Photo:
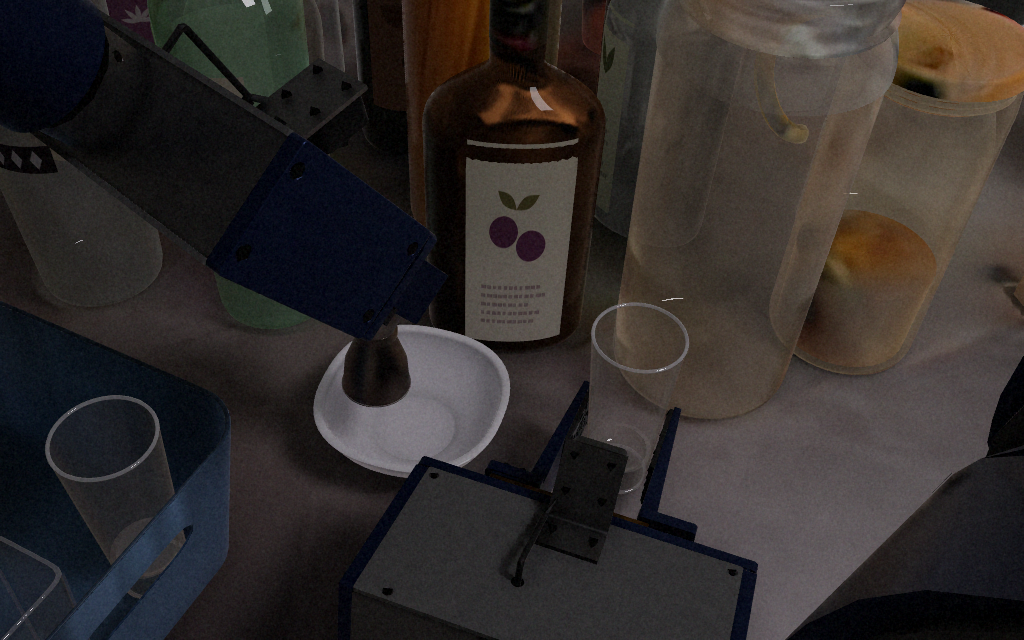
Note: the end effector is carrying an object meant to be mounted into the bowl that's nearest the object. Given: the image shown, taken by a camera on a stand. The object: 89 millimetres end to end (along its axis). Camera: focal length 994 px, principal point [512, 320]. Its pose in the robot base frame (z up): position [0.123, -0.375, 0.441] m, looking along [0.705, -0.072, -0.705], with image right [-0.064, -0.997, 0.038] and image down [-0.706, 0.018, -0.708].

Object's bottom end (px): [376, 382]
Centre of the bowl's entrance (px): [413, 392]
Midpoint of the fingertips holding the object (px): [389, 271]
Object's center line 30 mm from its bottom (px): [375, 340]
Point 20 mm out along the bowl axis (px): [411, 367]
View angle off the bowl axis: 41°
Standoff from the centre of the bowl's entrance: 24 mm
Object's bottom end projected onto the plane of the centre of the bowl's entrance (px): [379, 412]
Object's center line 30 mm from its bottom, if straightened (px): [372, 341]
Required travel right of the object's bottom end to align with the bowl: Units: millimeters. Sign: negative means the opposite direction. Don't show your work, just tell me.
19
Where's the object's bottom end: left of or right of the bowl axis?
Left
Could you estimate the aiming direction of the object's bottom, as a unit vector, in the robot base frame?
[-0.02, 0.05, -1.00]
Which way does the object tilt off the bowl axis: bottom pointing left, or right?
Left
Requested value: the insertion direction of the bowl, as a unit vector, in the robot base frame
[0.00, 0.00, -1.00]
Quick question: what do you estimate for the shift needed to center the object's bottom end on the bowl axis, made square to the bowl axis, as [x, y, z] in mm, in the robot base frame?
[13.5, -17.6, 0.0]
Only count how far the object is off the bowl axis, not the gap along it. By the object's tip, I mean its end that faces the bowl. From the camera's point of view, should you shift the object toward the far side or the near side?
The far side
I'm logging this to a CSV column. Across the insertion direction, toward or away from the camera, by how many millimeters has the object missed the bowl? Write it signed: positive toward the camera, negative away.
12
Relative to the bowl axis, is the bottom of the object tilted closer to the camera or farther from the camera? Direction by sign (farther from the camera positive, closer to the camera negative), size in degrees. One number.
-1
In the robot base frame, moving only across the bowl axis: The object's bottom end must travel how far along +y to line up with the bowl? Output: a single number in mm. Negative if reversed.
-18
